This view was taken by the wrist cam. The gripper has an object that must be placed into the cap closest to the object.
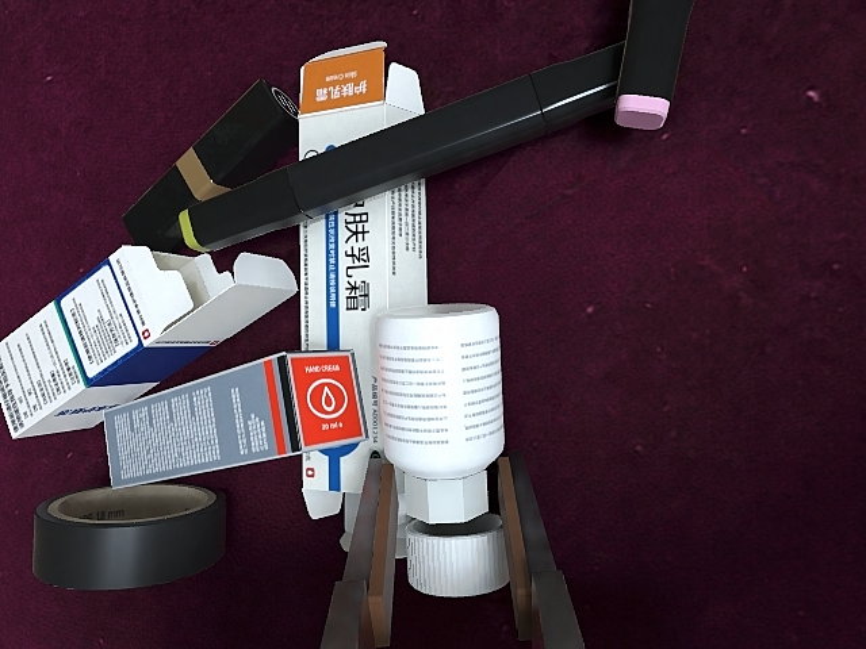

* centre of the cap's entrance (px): (457, 523)
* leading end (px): (447, 506)
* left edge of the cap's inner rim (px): (411, 526)
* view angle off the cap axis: 76°
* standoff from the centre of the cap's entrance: 5 mm
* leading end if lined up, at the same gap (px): (456, 504)
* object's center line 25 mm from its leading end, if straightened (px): (442, 416)
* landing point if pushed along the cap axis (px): (448, 526)

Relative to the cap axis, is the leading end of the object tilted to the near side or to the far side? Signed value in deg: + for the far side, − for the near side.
9

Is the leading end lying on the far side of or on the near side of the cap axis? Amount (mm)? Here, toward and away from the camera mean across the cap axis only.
near side, 2 mm
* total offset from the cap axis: 3 mm
